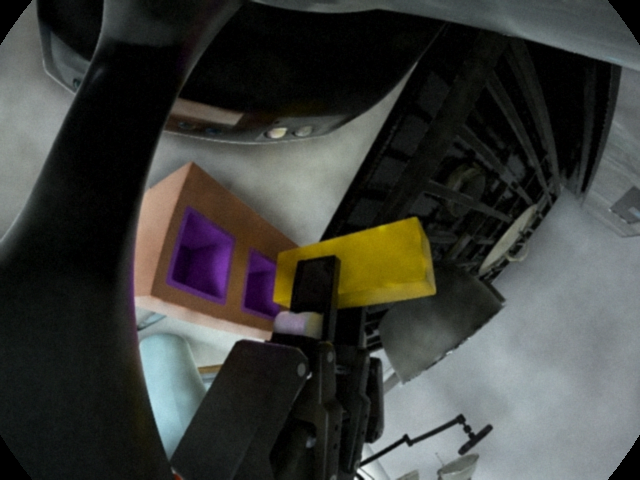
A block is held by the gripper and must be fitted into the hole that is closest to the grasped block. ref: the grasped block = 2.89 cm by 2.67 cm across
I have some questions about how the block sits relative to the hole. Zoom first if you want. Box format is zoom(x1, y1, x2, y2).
zoom(200, 110, 460, 370)
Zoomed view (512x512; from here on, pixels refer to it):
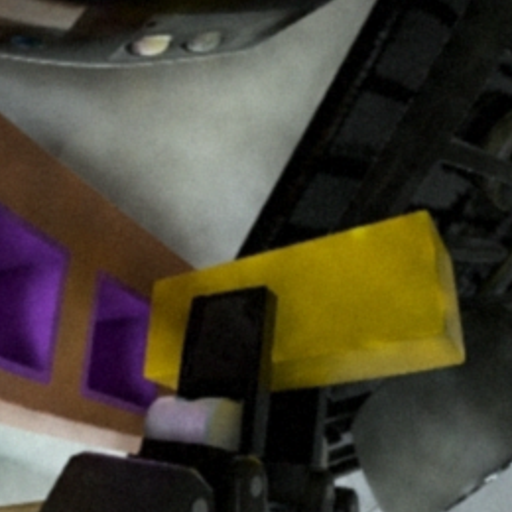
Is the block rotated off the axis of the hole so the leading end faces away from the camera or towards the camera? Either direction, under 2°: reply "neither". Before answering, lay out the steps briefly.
Leading end at (177, 342)
50 mm back along its center line: (336, 313)
If it were straight, that would be at (342, 319)
The difference has a component of 4.7 px towards the camera
At about 0.98 px/mm, that's 4.7 / 0.98 = 4.8 mm
Its back end leans asin(4.8 / 50) = 6° that way, so its leading end points away from the camera
Answer: away
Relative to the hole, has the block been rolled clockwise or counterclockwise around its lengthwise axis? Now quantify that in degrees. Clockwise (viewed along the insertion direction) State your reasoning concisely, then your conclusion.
Across its leading end, its midline runs from (173, 389) to (181, 297)
Matched to the hole, that would run from (173, 390) to (180, 297)
So it's rolled about 1° clockwise
Answer: clockwise, 1°
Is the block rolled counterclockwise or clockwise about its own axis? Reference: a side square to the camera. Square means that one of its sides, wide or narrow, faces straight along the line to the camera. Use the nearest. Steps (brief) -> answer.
Across its leading end, its midline runs from (173, 389) to (181, 297)
Square to the camera, that would run from (185, 390) to (169, 294)
So it's rolled about 23° clockwise
Answer: clockwise
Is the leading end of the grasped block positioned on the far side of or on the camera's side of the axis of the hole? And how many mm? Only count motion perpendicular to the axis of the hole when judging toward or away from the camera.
far side, 14.4 mm
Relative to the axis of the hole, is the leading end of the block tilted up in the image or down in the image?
down
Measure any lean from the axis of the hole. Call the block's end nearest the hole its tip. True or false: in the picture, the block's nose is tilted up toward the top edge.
False
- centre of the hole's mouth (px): (127, 346)
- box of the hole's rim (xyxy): [86, 278, 160, 409]
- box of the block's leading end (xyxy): [141, 280, 206, 399]
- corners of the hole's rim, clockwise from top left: (101, 278), (160, 313), (152, 409), (86, 388)
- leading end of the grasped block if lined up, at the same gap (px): (148, 344)
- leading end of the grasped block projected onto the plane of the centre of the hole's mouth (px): (156, 344)
